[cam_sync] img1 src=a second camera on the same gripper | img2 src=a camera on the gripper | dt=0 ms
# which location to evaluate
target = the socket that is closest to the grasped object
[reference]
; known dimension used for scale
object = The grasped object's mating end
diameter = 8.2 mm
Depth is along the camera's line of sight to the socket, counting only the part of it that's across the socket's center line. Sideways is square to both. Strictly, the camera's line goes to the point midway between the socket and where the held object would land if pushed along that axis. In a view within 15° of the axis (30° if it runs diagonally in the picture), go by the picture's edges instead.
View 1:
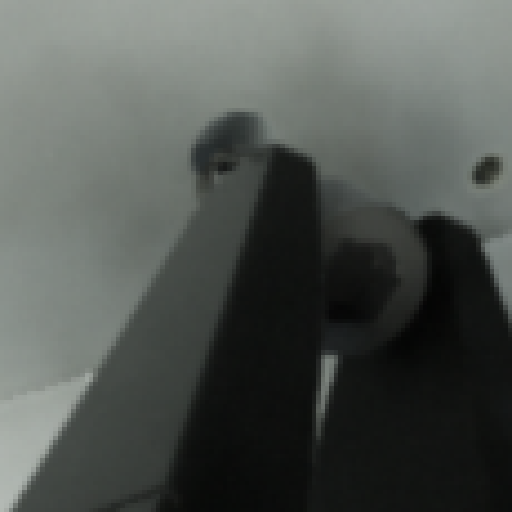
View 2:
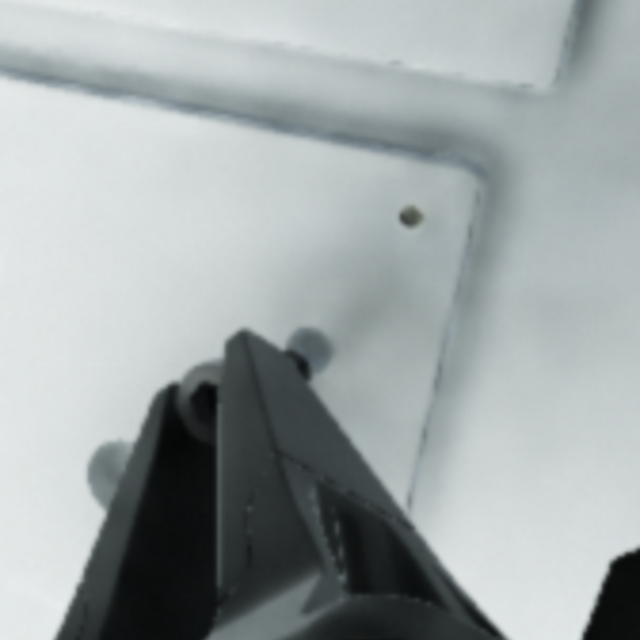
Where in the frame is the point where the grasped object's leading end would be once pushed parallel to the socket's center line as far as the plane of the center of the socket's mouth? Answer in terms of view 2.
(299, 359)
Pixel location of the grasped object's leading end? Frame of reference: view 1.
(235, 183)
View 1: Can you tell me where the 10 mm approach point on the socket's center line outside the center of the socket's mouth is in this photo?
(269, 204)
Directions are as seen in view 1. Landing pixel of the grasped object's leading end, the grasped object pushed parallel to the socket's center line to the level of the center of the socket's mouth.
(212, 146)
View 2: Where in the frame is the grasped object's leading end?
(291, 372)
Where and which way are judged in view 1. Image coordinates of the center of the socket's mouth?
(234, 151)
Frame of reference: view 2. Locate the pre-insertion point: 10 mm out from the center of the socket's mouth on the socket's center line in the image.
(297, 367)
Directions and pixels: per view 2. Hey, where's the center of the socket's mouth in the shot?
(309, 350)
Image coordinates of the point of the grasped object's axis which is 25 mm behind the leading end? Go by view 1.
(344, 270)
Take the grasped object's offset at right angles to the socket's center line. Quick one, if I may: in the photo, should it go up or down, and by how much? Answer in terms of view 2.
Up, 2.0 mm
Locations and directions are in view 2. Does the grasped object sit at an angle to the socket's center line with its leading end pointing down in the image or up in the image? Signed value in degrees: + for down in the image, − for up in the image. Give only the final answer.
6
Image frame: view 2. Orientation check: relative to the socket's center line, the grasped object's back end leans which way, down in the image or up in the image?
Up
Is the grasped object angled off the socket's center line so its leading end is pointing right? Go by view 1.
No
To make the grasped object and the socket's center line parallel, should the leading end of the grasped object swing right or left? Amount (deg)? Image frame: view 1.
Right, 9°
